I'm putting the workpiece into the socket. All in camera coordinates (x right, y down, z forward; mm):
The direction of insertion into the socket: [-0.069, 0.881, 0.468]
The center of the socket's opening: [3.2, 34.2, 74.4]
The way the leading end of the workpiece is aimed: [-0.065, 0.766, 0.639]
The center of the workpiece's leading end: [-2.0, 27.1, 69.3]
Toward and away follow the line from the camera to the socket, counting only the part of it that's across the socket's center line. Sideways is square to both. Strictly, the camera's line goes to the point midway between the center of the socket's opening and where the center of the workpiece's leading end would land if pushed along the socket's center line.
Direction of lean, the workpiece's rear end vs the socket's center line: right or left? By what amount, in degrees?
1.0° right
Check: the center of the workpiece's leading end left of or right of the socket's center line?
left
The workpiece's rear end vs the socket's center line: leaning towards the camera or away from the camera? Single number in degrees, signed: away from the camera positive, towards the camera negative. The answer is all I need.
-11.8
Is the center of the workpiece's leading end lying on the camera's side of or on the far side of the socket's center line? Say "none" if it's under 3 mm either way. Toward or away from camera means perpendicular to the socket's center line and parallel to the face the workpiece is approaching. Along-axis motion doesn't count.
none
